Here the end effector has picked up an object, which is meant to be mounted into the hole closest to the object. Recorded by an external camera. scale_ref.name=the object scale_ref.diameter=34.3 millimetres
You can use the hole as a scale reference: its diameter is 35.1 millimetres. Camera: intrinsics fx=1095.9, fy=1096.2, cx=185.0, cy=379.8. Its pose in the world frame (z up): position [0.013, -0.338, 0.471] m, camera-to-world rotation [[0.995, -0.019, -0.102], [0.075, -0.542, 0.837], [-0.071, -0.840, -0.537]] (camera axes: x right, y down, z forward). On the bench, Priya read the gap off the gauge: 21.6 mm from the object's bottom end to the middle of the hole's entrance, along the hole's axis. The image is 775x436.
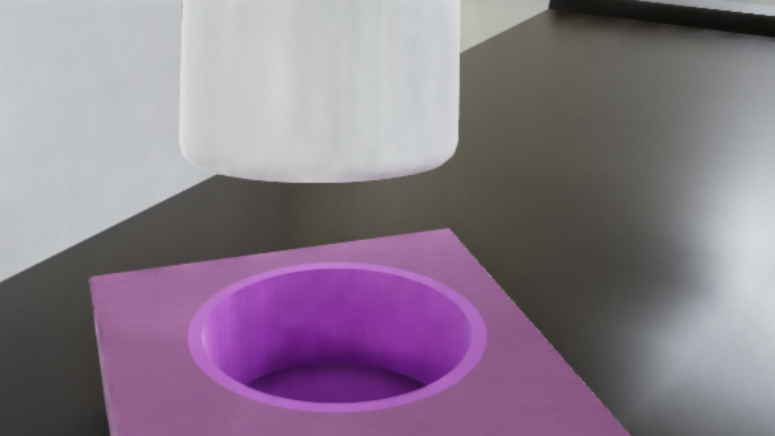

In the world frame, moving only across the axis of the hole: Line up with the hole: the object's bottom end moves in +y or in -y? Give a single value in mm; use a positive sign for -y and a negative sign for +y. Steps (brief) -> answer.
Move right ≈ 2.3 mm, along [1.00, -0.03, 0.00]
Move away from the camera ≈ -5.2 mm, along [0.03, 1.00, 0.00]
y: 2.3 × -0.03 + -5.2 × 1.0 = -5.3 mm
So: 5.3

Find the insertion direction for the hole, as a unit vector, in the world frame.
[0.00, 0.00, -1.00]

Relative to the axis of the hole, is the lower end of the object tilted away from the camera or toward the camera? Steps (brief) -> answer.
If it were straight, the object would be seen about 68° from end-on
It's seen about 80° from end-on
Its upper end leans 80 - 68 = 12° away from the camera, so its lower end points toward the camera
So: toward

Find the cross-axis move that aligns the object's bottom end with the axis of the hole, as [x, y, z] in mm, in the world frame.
[2.1, -5.3, 0.0]

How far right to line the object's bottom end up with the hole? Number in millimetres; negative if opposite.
2.3

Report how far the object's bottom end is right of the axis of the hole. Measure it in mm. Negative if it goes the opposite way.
-2.3

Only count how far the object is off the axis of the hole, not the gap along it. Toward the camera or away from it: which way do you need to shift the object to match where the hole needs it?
Toward

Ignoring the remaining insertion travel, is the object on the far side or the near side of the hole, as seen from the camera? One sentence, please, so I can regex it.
It is on the far side.

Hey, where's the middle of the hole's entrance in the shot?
(334, 329)

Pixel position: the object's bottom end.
(316, 159)

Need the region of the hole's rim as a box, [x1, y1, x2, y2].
[202, 268, 470, 403]

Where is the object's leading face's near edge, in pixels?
(315, 186)

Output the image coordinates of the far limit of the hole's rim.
(333, 268)

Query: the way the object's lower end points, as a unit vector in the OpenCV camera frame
[0.02, 0.93, 0.36]

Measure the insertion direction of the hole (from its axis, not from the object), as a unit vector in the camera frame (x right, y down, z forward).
[0.07, 0.84, 0.54]

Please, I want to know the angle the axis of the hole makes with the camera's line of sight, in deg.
60

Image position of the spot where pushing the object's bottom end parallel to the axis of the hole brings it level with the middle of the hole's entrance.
(317, 309)

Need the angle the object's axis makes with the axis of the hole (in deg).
12
